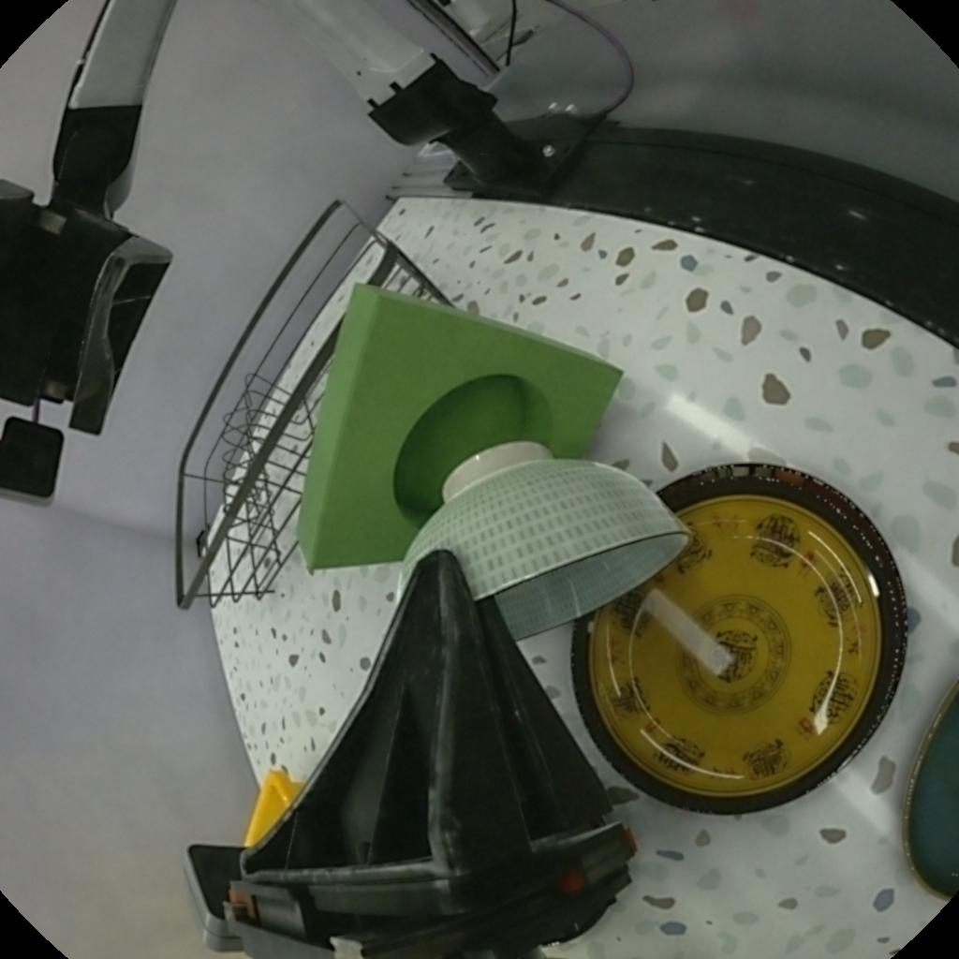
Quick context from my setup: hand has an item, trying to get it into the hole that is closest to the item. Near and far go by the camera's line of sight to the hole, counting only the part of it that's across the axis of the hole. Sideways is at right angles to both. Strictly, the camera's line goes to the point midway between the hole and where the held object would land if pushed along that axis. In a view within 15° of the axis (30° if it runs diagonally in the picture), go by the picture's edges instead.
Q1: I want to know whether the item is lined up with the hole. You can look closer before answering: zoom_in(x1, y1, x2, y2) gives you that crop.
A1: zoom_in(340, 330, 700, 690)
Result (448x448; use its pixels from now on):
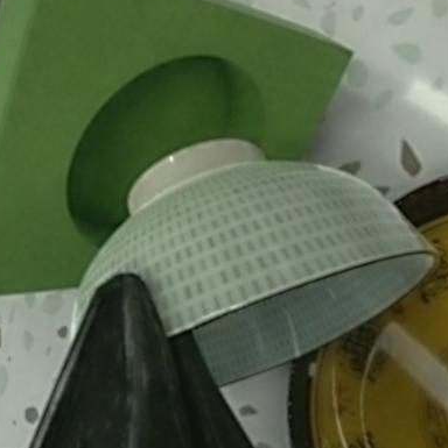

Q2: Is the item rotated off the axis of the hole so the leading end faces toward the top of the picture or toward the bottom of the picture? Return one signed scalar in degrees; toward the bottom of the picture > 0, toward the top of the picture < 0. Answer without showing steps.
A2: -21

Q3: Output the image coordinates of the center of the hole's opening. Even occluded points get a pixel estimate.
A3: [174, 163]

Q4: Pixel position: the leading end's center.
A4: [196, 183]

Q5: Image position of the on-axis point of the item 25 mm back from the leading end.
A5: [223, 249]

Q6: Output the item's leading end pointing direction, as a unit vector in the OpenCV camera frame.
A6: [-0.31, -0.82, 0.48]

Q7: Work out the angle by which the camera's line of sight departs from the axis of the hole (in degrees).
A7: 48

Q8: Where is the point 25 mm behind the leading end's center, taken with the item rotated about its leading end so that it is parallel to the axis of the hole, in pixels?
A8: [242, 228]

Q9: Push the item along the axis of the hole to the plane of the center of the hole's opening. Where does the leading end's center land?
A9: [175, 162]
